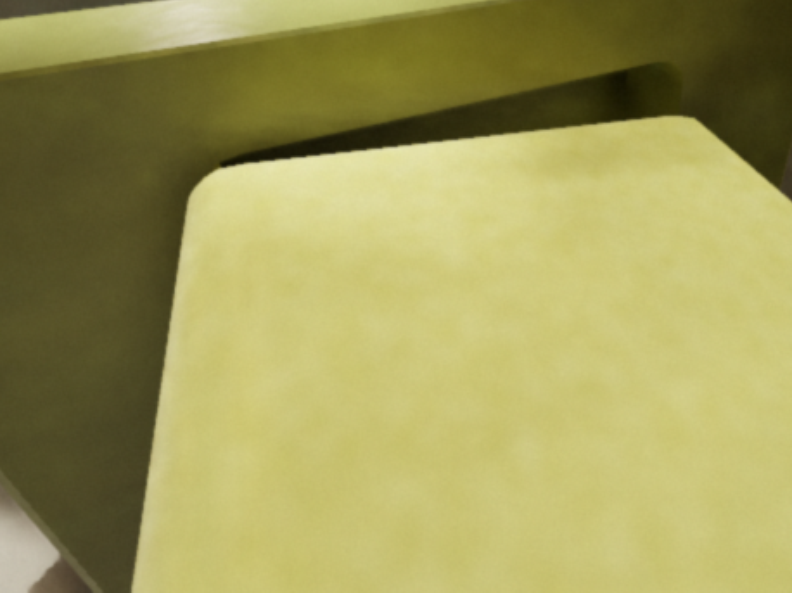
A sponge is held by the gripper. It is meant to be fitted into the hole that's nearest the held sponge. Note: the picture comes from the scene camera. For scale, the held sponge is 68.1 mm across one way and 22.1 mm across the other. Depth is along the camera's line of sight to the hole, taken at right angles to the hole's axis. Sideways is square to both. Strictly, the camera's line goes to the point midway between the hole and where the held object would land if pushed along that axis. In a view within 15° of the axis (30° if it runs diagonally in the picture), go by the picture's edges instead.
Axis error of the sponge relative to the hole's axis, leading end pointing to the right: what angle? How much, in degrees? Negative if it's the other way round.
3
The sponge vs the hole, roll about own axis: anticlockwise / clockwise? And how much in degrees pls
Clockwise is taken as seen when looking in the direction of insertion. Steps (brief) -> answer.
Across its leading end, its midline runs from (211, 228) to (667, 158)
Matched to the hole, that would run from (219, 255) to (673, 136)
So it's rolled about 8° clockwise
So: Clockwise, 8°
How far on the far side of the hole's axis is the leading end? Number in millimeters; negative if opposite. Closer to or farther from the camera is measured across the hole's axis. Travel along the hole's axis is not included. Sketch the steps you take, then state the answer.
Leading end at (480, 186), hole at (485, 175)
Gap along the axis ≈ 4.7 mm
Pushed straight in, it lands at (469, 169)
Its miss has a component of 14.1 px nearer to the camera
Scale that way ≈ 5.18 px/mm
Offset = 14.1 / 5.18 = 2.7 mm
So: -2.7
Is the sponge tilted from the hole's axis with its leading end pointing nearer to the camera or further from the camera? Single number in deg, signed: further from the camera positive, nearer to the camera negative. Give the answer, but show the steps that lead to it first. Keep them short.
Leading end at (480, 186)
30 mm back along its center line: (576, 378)
If it were straight, that would be at (585, 359)
The difference has a component of 11.0 px further from the camera
At about 5.52 px/mm, that's 11.0 / 5.52 = 2.0 mm
Its back end leans asin(2.0 / 30) = 4° that way, so its leading end points nearer to the camera
So: -4
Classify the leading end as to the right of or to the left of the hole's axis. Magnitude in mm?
Left, 1.6 mm
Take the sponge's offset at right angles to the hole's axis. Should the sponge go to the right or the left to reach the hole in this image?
The right
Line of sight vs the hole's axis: 40°
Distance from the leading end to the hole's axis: 3.1 mm
